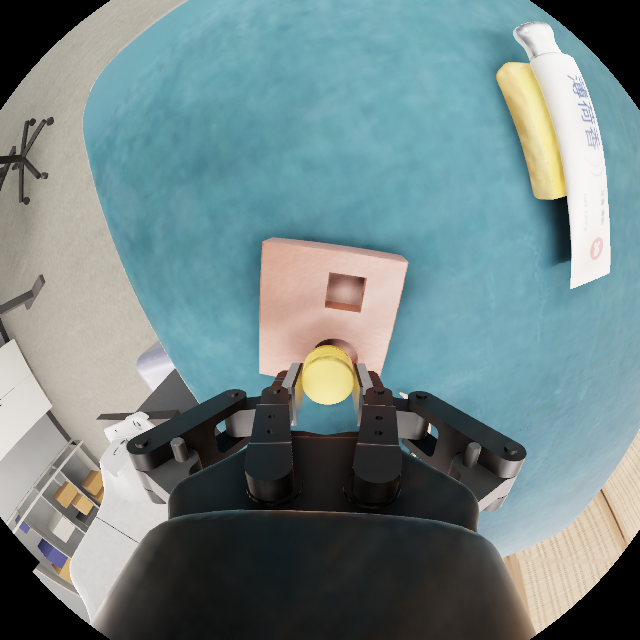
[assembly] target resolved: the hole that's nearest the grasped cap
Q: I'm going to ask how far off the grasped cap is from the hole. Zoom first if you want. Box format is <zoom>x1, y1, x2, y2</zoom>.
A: <zoom>280, 300, 390, 410</zoom>
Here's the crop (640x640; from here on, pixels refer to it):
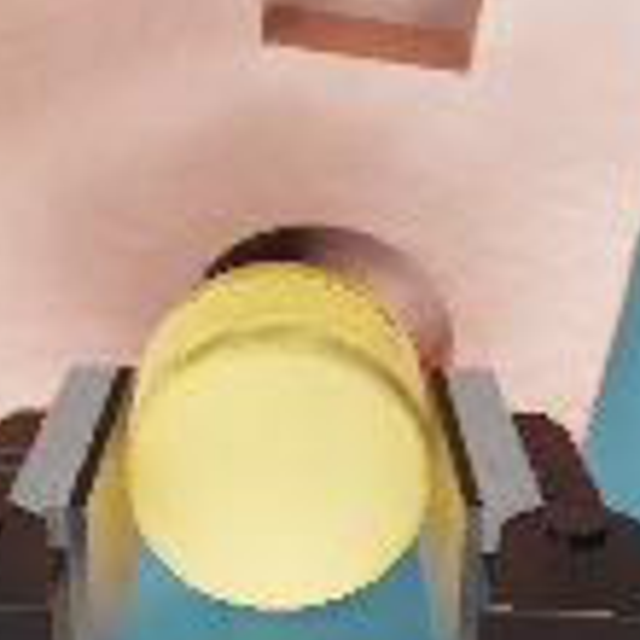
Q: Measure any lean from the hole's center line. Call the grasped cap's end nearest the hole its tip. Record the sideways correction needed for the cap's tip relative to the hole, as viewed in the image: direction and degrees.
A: Right, 3°
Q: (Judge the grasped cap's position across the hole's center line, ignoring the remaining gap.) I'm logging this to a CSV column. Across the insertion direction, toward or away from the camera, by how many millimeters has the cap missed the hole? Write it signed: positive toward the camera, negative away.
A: 2
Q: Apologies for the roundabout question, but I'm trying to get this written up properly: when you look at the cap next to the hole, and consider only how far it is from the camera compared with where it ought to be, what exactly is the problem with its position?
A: It's too close to the camera
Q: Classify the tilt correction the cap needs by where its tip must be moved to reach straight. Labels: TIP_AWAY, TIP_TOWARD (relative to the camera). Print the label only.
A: TIP_TOWARD
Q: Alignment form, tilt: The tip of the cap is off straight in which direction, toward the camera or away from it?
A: The tip is off straight by 12° away from the camera.
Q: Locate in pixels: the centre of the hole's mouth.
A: (316, 344)
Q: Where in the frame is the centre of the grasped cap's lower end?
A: (280, 398)
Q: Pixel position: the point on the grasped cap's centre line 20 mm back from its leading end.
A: (278, 479)
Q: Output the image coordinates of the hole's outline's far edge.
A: (301, 453)
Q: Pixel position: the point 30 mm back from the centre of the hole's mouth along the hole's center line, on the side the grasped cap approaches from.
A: (297, 506)
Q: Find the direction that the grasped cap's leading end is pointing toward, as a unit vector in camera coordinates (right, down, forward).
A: [0.04, -0.21, 0.98]
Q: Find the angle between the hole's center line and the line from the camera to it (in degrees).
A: 33°
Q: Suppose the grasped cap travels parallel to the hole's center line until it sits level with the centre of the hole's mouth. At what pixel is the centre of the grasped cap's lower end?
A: (290, 327)
